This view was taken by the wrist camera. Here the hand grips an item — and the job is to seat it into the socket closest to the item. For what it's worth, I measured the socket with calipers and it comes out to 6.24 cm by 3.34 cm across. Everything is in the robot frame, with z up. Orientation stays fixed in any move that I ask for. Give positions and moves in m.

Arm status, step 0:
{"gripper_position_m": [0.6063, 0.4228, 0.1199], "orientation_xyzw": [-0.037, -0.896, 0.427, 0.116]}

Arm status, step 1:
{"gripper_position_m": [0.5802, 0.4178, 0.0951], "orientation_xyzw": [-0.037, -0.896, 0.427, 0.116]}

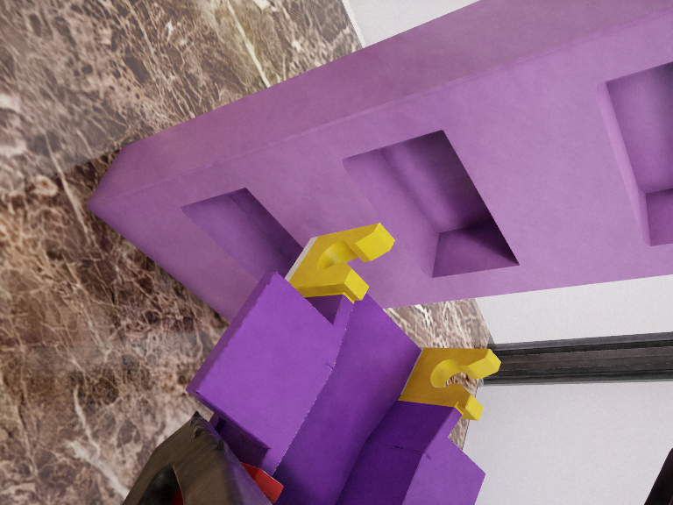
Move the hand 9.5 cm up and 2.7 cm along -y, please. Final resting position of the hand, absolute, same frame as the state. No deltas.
[0.5802, 0.3908, 0.1901]
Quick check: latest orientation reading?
[-0.037, -0.896, 0.427, 0.116]
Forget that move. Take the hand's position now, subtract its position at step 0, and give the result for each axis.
[-0.0261, -0.0050, -0.0248]
